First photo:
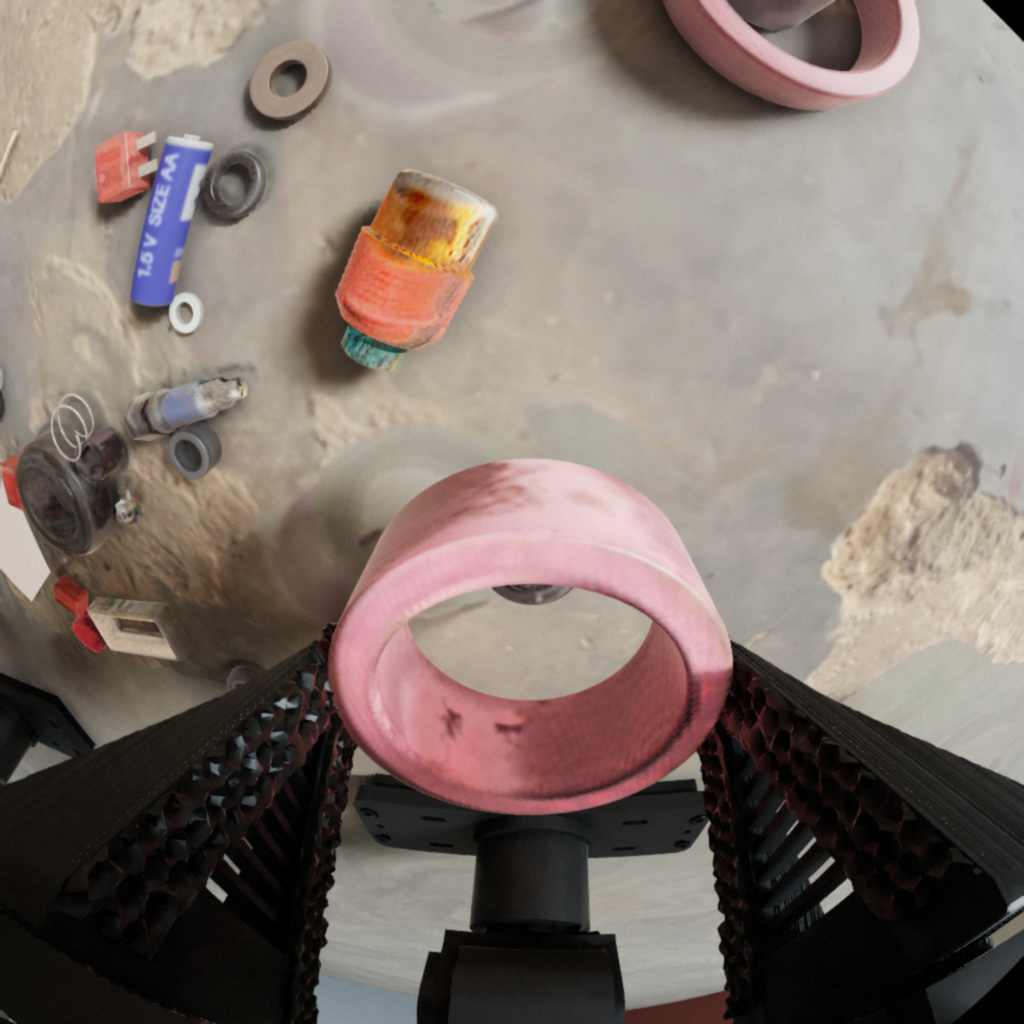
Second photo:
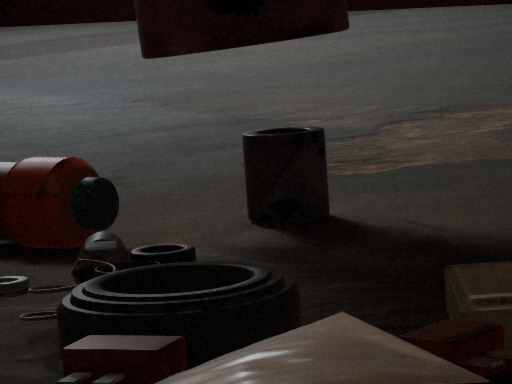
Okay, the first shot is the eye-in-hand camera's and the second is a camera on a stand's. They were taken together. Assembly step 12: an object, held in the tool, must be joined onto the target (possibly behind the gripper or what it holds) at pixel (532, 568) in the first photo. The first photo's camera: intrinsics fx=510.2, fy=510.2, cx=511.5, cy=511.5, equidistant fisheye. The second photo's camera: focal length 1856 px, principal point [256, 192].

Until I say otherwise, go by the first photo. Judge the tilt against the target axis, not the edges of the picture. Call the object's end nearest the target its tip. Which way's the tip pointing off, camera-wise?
Away from the camera.
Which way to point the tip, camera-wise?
Toward the camera.
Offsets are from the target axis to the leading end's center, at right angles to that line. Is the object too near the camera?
Yes
